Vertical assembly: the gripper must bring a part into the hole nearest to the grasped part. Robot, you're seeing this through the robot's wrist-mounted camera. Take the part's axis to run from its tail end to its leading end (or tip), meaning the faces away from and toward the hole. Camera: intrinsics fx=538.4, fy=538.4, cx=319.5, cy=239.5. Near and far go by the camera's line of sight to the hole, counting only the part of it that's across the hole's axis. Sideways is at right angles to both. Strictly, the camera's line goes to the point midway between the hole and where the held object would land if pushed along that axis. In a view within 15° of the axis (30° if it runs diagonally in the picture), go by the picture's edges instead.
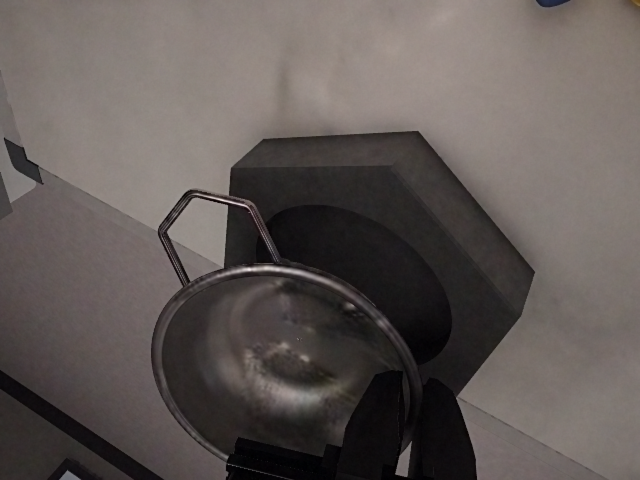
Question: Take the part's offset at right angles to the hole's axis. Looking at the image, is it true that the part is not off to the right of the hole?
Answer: Yes

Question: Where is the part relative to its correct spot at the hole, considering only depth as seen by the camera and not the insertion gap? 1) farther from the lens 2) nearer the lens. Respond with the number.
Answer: 1

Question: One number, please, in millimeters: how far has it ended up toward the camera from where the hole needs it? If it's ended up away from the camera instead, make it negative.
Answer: -13 mm

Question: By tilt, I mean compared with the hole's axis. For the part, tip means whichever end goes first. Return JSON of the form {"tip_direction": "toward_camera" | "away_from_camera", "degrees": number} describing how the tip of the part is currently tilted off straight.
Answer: {"tip_direction": "away_from_camera", "degrees": 20.2}

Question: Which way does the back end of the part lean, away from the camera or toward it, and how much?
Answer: Toward the camera, 20.2 degrees.

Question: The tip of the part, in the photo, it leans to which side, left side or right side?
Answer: left

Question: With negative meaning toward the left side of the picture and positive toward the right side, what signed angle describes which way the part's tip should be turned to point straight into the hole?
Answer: +8.5°
